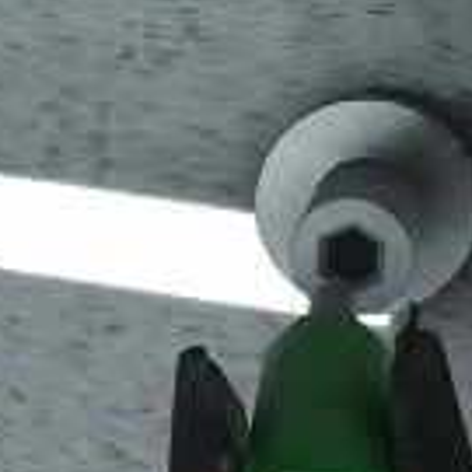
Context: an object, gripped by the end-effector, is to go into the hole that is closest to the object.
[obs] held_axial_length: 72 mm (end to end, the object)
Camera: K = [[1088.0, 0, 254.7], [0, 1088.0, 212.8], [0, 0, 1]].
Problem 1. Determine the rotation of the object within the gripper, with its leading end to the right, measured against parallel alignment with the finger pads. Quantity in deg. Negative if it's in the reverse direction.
0
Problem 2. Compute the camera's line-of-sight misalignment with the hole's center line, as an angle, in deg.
18 degrees
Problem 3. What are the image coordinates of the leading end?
(332, 289)
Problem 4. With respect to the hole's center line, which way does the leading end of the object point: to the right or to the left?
Left
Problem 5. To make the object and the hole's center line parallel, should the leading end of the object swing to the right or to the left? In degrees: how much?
Right, 5 degrees
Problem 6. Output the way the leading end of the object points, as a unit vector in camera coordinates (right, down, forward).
[0.08, -0.27, 0.96]
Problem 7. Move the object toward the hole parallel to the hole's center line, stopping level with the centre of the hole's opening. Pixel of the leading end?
(345, 248)
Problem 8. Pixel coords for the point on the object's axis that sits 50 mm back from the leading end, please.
(325, 439)
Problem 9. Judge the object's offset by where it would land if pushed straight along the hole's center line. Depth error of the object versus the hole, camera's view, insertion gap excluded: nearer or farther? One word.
nearer
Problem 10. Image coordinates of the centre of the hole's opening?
(351, 258)
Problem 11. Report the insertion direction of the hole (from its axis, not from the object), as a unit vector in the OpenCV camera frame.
[0.17, -0.25, 0.95]
